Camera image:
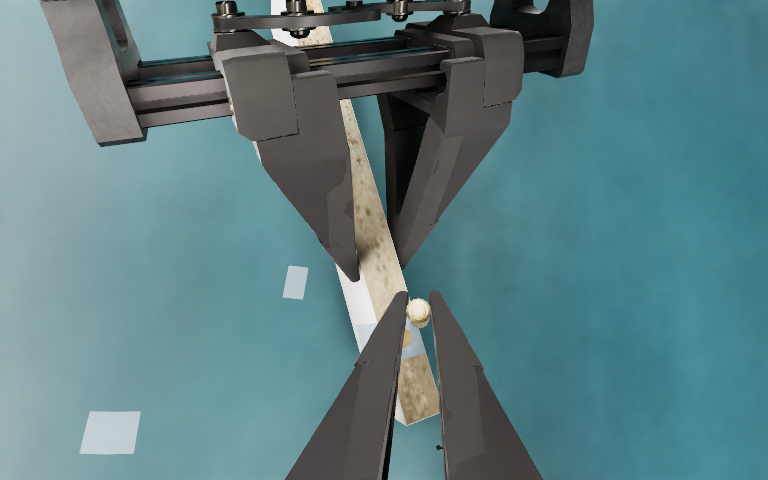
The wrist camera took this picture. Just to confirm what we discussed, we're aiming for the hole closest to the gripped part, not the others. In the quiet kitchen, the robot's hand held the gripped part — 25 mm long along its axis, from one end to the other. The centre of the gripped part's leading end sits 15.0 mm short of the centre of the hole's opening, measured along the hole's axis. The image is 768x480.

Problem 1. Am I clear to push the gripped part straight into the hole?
Not yet. Tilt the gripped part's tail end 4° down in the image and 19° away from the camera, pivoting on its leading end. Shift the gripped part 6.6 mm down in the image and 3.4 mm towards the camera. Then push it straight in.
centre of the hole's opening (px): (401, 337)
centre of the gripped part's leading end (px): (419, 317)
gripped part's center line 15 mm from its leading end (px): (418, 313)
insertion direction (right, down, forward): [-0.25, 0.24, 0.94]
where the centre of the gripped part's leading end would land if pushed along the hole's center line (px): (407, 320)
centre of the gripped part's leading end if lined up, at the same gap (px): (413, 336)
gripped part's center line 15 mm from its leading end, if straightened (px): (433, 314)
